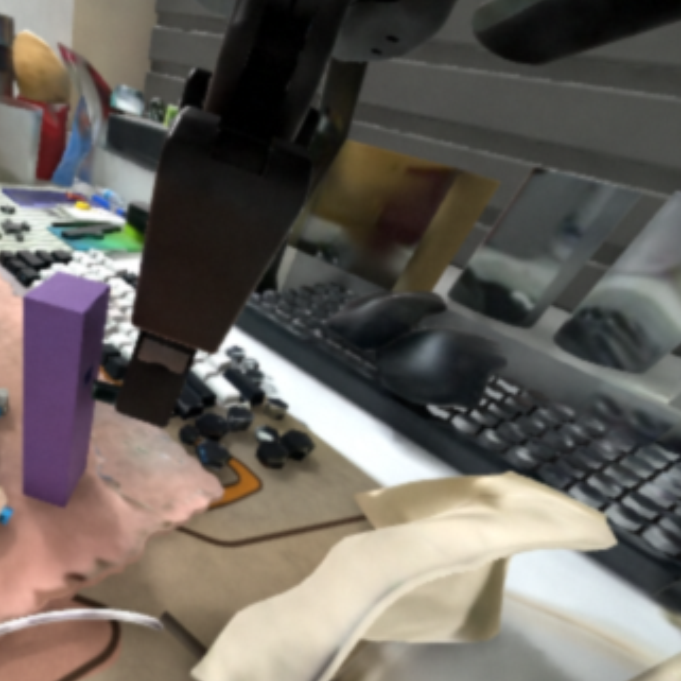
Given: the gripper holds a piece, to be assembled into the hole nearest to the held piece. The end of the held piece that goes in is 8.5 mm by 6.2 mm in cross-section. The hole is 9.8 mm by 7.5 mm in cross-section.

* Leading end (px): (90, 386)
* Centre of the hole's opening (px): (88, 376)
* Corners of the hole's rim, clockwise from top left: (93, 362), (91, 378), (83, 390), (85, 374)
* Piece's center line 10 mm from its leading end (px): (114, 394)
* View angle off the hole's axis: 76°
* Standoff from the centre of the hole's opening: 1.6 mm
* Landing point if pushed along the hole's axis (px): (87, 385)
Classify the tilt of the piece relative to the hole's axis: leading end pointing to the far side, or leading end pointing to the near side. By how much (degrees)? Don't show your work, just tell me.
3° to the near side
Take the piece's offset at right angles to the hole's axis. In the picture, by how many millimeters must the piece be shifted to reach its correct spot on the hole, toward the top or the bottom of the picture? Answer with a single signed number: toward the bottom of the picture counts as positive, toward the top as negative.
-3.8 mm
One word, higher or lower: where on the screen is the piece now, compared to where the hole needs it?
lower
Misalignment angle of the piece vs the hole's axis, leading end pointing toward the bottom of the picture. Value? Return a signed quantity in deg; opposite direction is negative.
-2
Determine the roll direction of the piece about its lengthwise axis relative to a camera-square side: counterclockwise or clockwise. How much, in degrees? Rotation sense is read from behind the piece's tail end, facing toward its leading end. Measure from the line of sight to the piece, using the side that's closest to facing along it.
Can't tell exactly from this view: probably between 14° clockwise and 34° counterclockwise. I'd look again from closer, or from another side.
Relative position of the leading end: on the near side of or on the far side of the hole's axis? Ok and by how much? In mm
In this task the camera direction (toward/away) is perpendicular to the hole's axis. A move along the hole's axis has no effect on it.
Hard to tell from this view: somewhere between 8.0 mm to the near side and 7.0 mm to the far side. A closer look or another angle would help.
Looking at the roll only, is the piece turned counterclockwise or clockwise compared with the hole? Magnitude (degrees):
Hard to tell from this view: somewhere between 52° clockwise and 4° clockwise. I'd look again from closer, or from another side.
